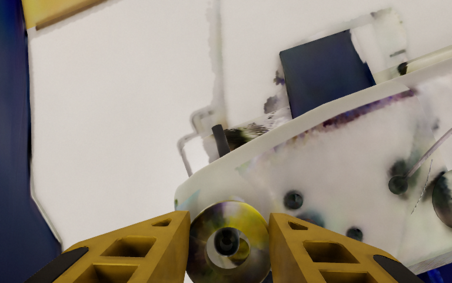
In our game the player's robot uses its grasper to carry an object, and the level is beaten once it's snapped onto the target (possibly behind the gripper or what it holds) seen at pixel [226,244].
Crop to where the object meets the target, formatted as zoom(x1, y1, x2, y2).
zoom(170, 143, 310, 283)
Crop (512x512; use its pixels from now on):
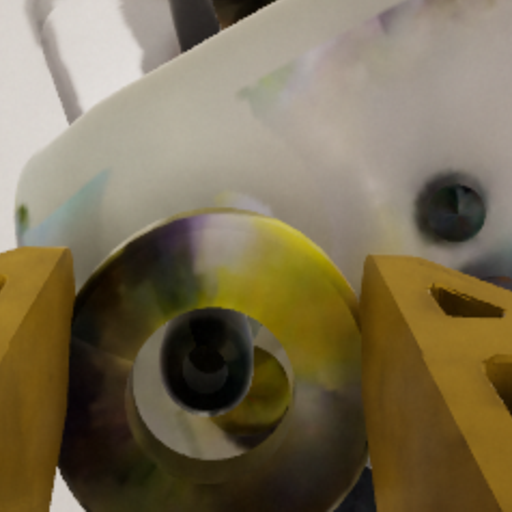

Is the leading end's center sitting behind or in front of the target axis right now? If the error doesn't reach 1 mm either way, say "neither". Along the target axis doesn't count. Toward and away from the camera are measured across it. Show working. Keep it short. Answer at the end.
Leading end at [209, 373], target at [206, 369]
Gap along the axis ≈ 4.8 mm
Pushed straight on, it lands at [210, 356]
Its miss has a component of 13.9 px toward the viewer
Scale that way ≈ 8.74 px/mm
Offset = 13.9 / 8.74 = 1.6 mm
Answer: In front

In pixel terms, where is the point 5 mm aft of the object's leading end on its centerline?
[208, 392]

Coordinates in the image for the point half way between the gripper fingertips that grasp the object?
[216, 291]

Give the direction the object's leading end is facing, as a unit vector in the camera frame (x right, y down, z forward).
[0.03, 0.04, 1.00]

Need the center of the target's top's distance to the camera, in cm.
11.0 cm
